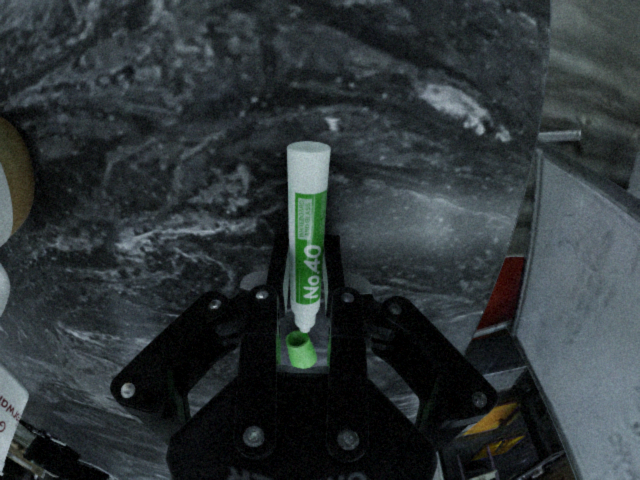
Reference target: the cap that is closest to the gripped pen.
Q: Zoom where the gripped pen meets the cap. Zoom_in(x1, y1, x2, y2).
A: zoom_in(250, 290, 350, 390)
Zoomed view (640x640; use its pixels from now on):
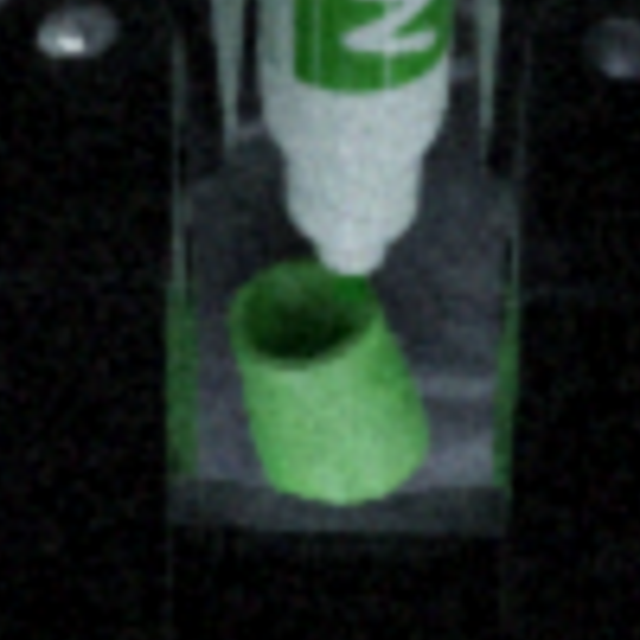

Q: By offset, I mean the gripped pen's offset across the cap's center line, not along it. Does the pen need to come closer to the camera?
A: No.

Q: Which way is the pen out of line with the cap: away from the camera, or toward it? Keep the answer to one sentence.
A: It is out of line toward the camera.

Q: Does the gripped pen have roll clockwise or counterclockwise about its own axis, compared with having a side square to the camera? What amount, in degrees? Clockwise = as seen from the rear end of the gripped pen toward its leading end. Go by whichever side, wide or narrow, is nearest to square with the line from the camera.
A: Can't tell exactly from this view: somewhere between 19° clockwise and 10° counterclockwise. I'd look again from closer, or from another side.

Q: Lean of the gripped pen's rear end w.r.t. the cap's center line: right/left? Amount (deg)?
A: Right, 11°

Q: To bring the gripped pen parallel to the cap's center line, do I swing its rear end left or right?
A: Left

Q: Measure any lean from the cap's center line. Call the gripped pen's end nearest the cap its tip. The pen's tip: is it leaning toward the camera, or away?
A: away

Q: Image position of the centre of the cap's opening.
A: x=301, y=311

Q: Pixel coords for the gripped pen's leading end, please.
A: x=350, y=291

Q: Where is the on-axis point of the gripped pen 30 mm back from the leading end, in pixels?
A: x=354, y=67

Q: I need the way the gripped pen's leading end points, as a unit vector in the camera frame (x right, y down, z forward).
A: [-0.04, 0.85, 0.53]

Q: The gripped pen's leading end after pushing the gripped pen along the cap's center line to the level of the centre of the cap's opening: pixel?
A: x=366, y=344
